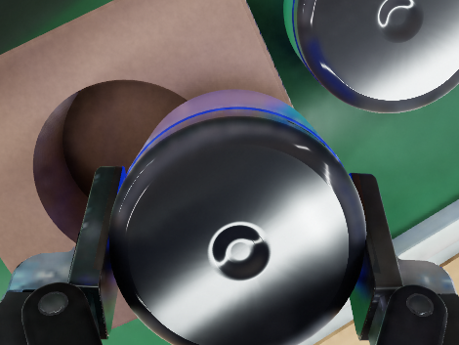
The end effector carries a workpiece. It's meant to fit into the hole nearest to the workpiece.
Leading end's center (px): [235, 186]
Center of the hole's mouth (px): [131, 175]
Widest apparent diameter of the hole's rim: 197 px
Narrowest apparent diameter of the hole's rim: 179 px
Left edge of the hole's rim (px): [34, 150]
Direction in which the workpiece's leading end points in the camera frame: [-0.08, -0.26, 0.96]
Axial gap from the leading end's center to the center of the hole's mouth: 7 mm
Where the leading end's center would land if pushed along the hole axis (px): [235, 179]
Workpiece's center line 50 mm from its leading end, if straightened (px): [234, 261]
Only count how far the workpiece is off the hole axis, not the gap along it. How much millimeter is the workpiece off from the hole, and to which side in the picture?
31 mm to the right
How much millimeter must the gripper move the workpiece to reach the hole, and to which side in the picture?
31 mm to the left
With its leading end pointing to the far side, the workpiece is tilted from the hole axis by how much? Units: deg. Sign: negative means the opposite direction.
4.4
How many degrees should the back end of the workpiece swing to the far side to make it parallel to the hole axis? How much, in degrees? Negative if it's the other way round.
4.4
